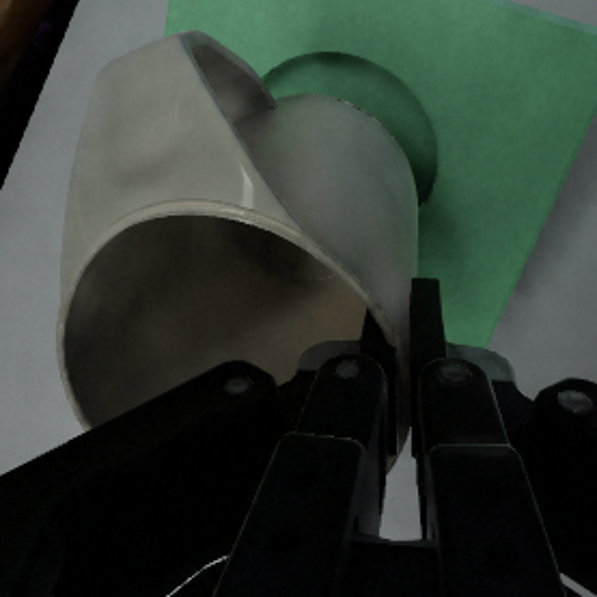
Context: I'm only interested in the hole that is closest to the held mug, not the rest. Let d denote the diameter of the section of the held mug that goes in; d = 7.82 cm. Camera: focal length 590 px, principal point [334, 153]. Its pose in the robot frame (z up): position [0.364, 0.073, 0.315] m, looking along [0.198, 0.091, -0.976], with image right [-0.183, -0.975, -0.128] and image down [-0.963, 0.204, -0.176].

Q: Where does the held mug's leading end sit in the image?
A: [311, 192]

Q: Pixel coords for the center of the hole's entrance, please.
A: [332, 155]

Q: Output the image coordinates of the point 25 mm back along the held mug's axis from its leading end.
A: [297, 221]

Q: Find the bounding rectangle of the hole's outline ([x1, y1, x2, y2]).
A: [237, 52, 437, 248]

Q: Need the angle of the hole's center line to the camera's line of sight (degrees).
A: 25

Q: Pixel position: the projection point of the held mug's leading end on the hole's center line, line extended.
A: [317, 174]

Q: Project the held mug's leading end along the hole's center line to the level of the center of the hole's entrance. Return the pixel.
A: [327, 171]

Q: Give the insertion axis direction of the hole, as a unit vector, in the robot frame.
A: [0.45, -0.24, -0.86]

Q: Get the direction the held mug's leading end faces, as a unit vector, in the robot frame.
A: [0.47, -0.13, -0.87]

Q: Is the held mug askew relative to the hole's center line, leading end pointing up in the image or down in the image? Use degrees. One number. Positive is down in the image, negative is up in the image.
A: 1

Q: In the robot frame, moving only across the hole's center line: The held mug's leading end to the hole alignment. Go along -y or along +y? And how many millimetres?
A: 3.9 mm -y

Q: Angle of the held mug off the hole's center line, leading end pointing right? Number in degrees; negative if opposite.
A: -6

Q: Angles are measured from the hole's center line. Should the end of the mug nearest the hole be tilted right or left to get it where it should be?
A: right

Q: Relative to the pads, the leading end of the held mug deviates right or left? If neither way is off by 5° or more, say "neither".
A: neither

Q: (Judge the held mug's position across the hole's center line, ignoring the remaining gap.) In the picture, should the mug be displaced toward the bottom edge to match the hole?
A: No

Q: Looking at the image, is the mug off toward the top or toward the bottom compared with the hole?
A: It's off toward the bottom of the image.
